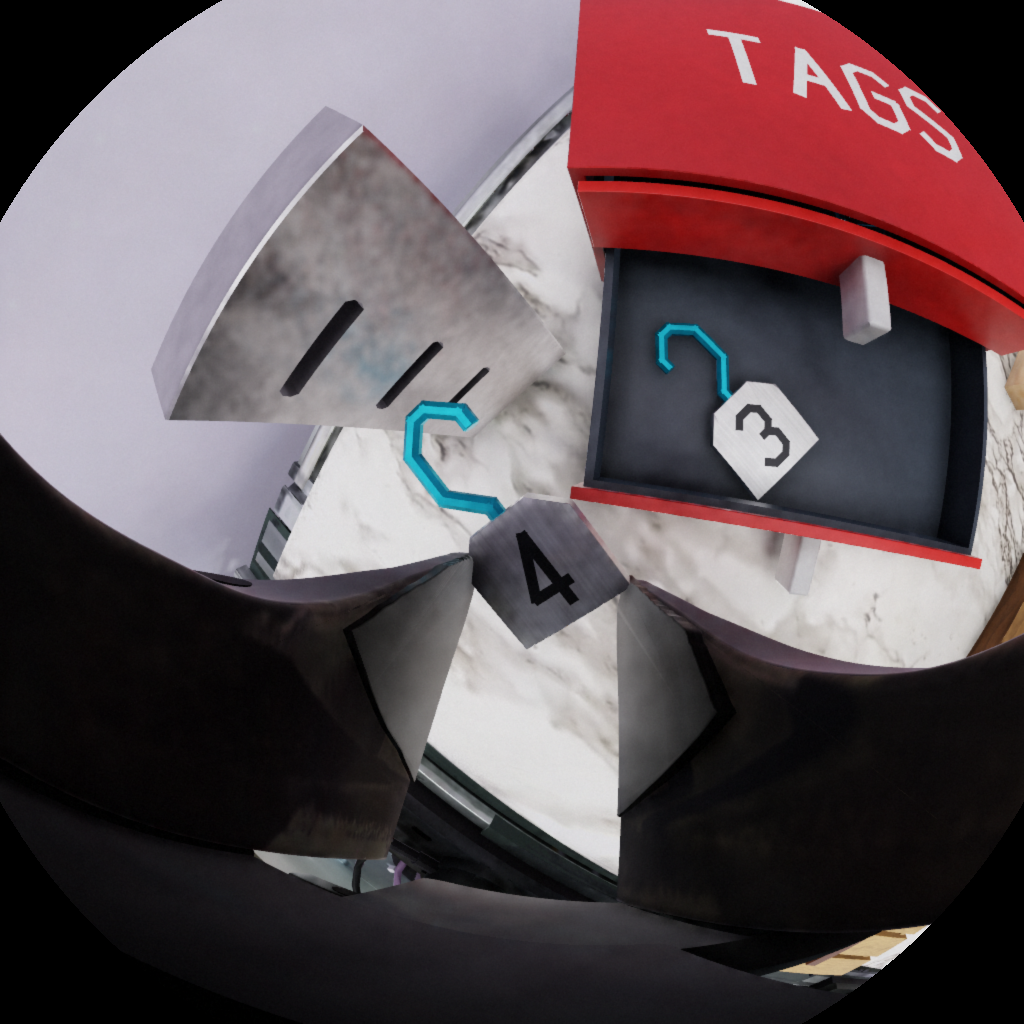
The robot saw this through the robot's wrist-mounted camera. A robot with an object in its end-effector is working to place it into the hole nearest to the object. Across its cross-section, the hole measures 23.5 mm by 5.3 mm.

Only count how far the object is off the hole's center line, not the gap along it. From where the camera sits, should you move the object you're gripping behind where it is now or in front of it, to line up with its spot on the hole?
In front
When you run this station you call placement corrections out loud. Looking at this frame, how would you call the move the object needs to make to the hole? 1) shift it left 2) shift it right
2
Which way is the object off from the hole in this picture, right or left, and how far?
Left, 3.8 mm
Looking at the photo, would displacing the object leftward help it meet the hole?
No
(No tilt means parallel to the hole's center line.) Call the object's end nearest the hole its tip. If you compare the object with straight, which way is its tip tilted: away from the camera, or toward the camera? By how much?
Toward the camera, 8 degrees
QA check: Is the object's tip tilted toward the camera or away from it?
The tip is tilted 8° toward the camera.
